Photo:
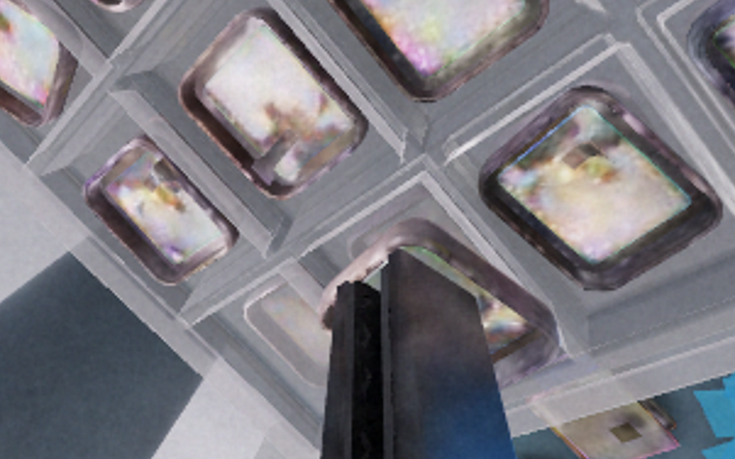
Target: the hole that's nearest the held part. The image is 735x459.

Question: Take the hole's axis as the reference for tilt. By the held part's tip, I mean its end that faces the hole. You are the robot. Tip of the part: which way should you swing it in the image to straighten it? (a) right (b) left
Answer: a
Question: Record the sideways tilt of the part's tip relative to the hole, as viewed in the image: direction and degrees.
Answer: Left, 5°
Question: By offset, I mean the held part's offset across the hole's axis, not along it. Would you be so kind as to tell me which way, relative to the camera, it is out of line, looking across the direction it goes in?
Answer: Toward the camera
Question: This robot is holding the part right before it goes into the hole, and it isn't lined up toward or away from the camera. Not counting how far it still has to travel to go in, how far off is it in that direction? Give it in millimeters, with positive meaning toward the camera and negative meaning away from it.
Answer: +15.8 mm
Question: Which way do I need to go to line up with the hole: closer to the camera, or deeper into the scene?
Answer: Deeper into the scene.
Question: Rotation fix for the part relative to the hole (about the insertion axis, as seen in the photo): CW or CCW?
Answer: CW
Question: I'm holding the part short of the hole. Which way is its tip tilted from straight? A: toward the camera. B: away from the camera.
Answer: A
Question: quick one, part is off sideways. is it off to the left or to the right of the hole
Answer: to the right
